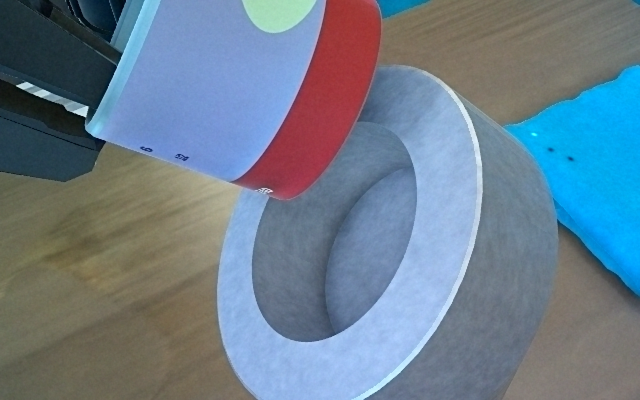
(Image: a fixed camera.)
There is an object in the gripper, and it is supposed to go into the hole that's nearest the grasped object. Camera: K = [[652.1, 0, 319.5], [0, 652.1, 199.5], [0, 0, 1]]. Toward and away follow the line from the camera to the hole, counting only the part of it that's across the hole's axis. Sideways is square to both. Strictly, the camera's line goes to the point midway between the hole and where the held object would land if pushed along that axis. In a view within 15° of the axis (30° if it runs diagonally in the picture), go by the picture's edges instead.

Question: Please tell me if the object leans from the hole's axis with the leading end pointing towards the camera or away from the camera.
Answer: towards
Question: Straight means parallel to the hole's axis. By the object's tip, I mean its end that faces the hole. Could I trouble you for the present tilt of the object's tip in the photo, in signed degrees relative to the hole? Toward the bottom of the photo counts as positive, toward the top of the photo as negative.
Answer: -6°
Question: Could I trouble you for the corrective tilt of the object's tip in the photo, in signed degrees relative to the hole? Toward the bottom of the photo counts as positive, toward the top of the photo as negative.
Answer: +6°
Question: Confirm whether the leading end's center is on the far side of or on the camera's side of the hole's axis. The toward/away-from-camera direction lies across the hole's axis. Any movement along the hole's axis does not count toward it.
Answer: far side
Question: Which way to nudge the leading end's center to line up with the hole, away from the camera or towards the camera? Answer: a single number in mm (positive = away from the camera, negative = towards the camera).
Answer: -15
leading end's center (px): [318, 97]
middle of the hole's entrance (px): [325, 226]
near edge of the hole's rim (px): [395, 275]
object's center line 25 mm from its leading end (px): [241, 61]
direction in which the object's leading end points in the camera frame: [0.85, 0.33, 0.41]
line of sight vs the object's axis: 69°
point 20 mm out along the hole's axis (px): [272, 202]
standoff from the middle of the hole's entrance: 13 mm
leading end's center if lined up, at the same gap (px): [291, 211]
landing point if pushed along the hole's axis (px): [349, 117]
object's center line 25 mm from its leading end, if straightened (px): [251, 55]
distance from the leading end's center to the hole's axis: 35 mm
